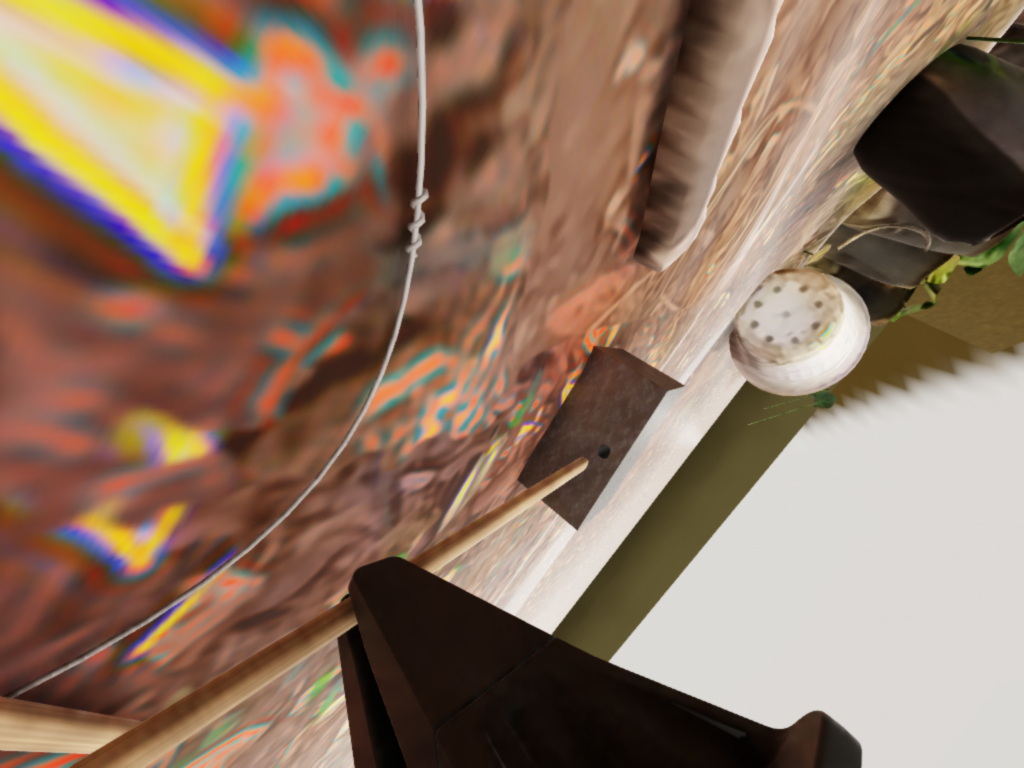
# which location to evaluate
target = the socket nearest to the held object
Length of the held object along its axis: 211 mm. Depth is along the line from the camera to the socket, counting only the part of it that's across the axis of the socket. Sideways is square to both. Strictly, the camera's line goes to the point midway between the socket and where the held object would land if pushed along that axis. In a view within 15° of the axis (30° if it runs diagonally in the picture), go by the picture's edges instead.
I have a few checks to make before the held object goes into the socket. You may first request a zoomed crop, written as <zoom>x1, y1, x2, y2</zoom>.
<zoom>540, 410, 640, 510</zoom>
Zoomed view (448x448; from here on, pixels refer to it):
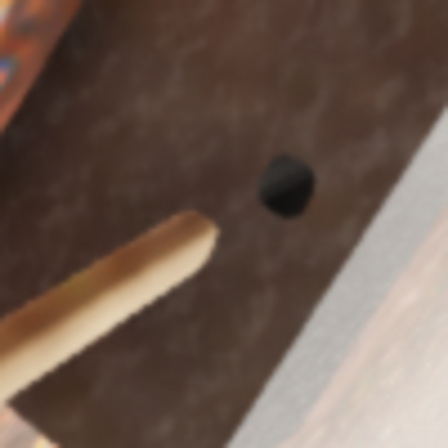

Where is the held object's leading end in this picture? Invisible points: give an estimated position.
(196, 236)

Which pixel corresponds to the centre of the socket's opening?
(286, 186)

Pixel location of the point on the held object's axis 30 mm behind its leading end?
(53, 327)

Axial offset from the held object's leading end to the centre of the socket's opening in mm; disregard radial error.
9.9 mm

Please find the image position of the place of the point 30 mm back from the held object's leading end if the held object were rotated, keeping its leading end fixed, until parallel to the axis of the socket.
(54, 311)

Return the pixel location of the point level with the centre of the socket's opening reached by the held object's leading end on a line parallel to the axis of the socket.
(234, 215)

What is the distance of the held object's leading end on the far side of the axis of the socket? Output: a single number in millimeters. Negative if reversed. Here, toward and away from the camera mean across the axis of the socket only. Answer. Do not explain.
6.3

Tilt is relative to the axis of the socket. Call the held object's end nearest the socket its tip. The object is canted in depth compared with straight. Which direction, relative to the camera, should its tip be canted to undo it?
Away from the camera

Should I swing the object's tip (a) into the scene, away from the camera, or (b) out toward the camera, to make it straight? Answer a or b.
a

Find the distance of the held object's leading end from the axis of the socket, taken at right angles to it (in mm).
6.3 mm

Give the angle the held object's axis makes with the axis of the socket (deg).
3 degrees
